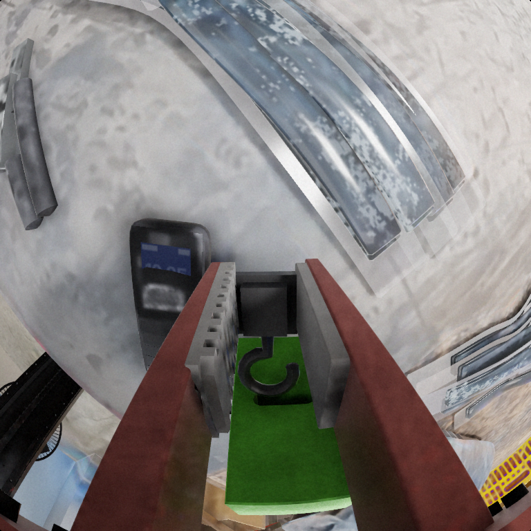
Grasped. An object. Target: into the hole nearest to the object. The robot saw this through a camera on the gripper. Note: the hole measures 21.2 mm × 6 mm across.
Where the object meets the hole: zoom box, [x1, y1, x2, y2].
[160, 260, 380, 480]
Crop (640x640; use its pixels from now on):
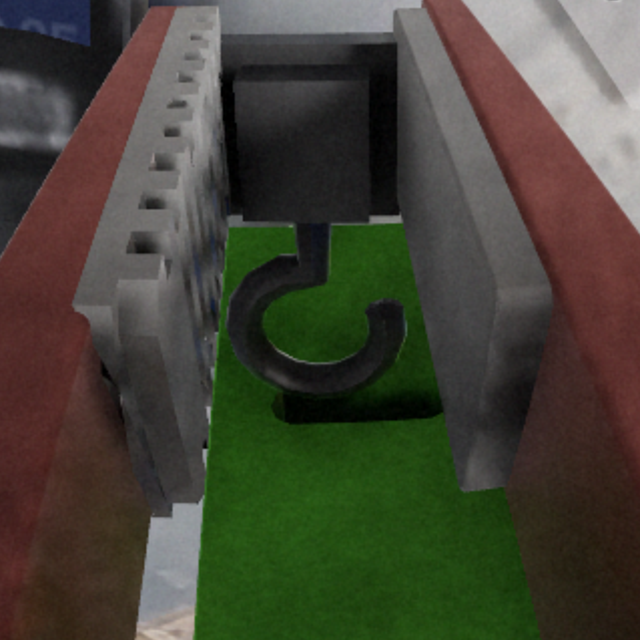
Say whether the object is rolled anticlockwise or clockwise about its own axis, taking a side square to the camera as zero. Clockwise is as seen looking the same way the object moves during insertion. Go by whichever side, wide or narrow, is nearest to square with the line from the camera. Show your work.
Across its leading end, its midline runs from [275, 393] to [360, 395]
Square to the camera, that would run from [275, 396] to [360, 393]
So it's rolled about 5° clockwise
Answer: Clockwise
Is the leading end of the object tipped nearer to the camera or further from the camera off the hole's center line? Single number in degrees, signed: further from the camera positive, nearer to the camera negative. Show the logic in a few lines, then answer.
If it were straight, the object would be seen about 31° from end-on
It's seen about 48° from end-on
Its tail end leans 48 - 31 = 17° further from the camera, so its leading end points nearer to the camera
Answer: -17
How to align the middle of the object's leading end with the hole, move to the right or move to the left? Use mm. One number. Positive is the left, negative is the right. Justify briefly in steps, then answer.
Leading end at [317, 395], hole at [359, 401]
Gap along the axis ≈ 1.7 mm
Pushed straight in, it lands at [317, 402]
Its miss has a component of 41.9 px to the left
Scale that way ≈ 8.38 px/mm
Offset = 41.9 / 8.38 = 5.0 mm
Answer: -5.0
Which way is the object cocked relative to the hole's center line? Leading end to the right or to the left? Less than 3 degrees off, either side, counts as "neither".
neither
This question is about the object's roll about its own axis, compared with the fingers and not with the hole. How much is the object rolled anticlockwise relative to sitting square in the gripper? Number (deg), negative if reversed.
-6
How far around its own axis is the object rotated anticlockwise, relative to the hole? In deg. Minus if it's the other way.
-5
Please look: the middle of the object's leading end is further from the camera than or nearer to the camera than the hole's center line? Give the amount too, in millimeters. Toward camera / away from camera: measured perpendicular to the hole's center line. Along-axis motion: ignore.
Nearer, 0.2 mm
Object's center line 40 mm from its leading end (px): [306, 73]
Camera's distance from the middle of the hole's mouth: 9.4 cm
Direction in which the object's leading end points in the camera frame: [0.03, 0.97, 0.23]
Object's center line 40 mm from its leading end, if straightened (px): [311, 135]
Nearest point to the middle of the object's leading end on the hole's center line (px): [360, 393]
